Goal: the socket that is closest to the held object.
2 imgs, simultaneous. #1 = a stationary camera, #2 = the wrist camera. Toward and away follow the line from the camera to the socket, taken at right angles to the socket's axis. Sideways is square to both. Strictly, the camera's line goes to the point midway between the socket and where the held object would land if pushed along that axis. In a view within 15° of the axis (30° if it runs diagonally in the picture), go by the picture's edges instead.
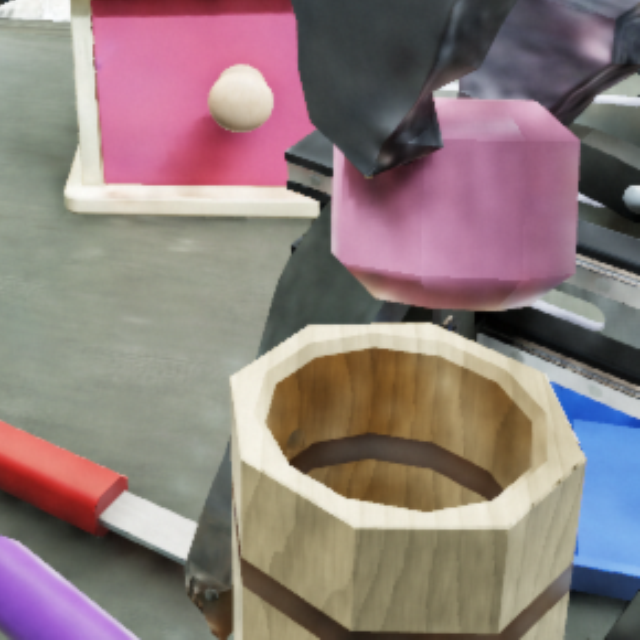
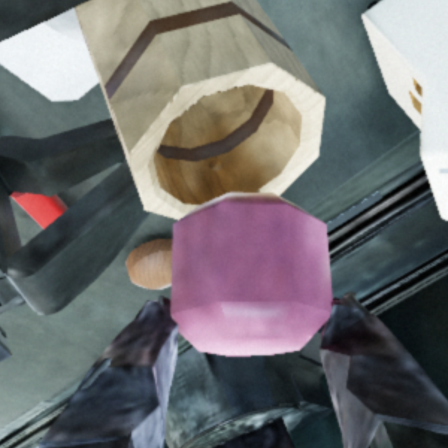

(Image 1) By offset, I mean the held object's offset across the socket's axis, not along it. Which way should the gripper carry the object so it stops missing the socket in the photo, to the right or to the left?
It should carry it to the left.
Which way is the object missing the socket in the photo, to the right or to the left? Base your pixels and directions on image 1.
It's missing it to the right.
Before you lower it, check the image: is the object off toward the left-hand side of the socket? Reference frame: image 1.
No
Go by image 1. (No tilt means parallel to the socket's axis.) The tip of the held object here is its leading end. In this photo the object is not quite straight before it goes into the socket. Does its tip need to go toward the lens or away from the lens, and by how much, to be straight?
Away from the lens, 24°
